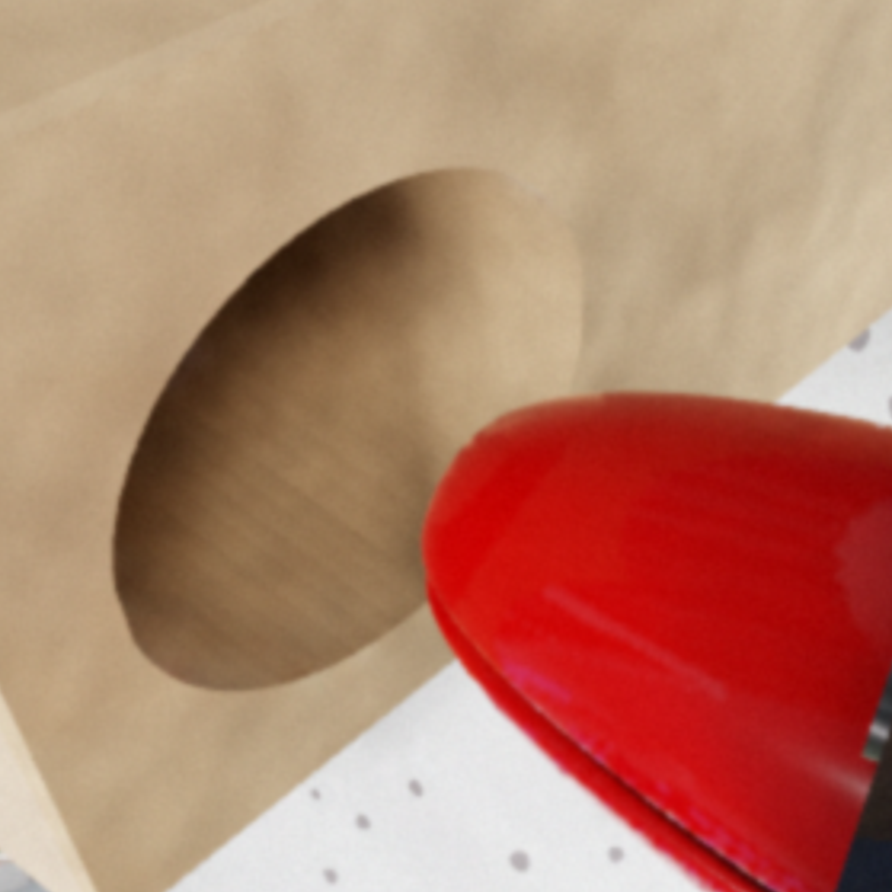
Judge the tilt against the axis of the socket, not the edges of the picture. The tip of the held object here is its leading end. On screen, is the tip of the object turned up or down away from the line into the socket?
down
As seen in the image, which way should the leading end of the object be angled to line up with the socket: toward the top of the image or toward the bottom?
top
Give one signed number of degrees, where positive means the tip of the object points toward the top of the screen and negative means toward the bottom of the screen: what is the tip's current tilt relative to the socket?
-10
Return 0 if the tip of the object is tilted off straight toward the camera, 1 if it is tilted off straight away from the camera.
0
